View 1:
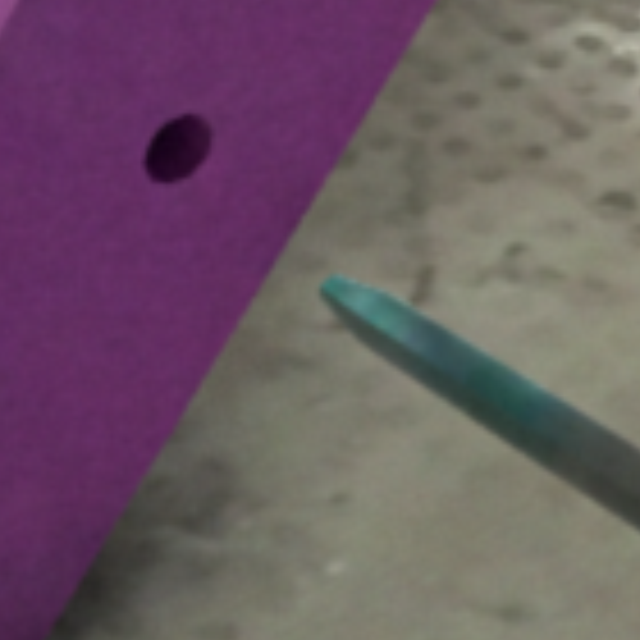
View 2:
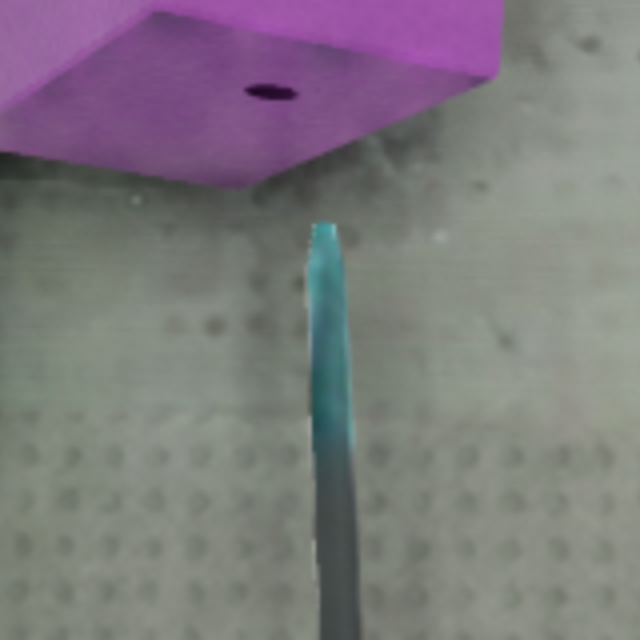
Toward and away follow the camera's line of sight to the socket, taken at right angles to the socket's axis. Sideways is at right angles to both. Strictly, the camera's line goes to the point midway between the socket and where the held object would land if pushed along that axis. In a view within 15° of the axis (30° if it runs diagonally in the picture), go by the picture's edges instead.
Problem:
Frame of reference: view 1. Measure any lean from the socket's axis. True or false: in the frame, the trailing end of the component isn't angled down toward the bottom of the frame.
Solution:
True
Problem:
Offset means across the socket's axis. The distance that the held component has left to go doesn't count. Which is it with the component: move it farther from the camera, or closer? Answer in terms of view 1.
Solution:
Move it closer to the camera, 7.2 mm.
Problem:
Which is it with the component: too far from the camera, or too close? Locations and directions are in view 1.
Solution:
Too far from the camera, 7.2 mm.
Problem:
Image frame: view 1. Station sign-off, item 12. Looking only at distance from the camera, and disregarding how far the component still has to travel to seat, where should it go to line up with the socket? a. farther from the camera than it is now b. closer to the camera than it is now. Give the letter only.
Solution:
b
